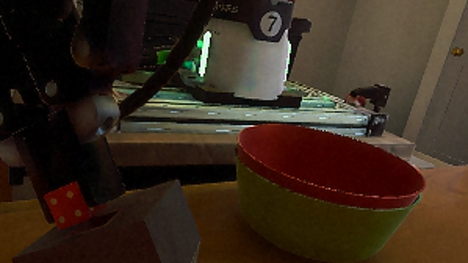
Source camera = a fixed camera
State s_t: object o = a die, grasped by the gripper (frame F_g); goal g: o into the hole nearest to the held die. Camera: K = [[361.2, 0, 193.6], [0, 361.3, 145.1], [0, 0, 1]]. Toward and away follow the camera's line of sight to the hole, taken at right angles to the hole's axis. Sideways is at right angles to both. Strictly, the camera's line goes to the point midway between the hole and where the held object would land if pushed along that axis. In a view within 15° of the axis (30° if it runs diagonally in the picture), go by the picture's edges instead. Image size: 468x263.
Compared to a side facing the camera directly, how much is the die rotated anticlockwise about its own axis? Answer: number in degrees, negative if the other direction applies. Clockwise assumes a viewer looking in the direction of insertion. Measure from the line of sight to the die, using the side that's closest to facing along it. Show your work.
Across its leading end, its midline runs from (69, 224) to (100, 212)
Square to the camera, that would run from (66, 227) to (102, 210)
So it's rolled about 34° clockwise
Answer: -34
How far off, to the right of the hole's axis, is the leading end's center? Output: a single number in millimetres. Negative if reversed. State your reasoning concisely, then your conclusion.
Leading end at (84, 218), hole at (95, 222)
Gap along the axis ≈ 2.6 mm
Pushed straight in, it lands at (87, 224)
Its miss has a component of 8.9 px to the left
Scale that way ≈ 2.78 px/mm
Offset = 8.9 / 2.78 = 3.2 mm
Answer: -3.2
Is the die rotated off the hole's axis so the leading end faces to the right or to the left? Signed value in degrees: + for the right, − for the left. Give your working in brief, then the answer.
Leading end at (84, 218)
10 mm back along its center line: (74, 194)
If it were straight, that would be at (74, 194)
The difference has a component of 0.3 px to the left
At about 2.81 px/mm, that's 0.3 / 2.81 = 0.1 mm
Its rear end leans asin(0.1 / 10) = 1° that way, so its leading end points to the right
Answer: 1
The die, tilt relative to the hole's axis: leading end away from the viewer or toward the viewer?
Toward
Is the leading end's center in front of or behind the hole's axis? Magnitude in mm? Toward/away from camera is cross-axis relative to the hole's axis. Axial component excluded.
Can't tell exactly from this view: probably between 4.0 mm in front and 8.0 mm behind. I'd look again from closer, or from another side.
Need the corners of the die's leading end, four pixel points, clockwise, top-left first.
(58, 231), (79, 218), (108, 207), (90, 218)
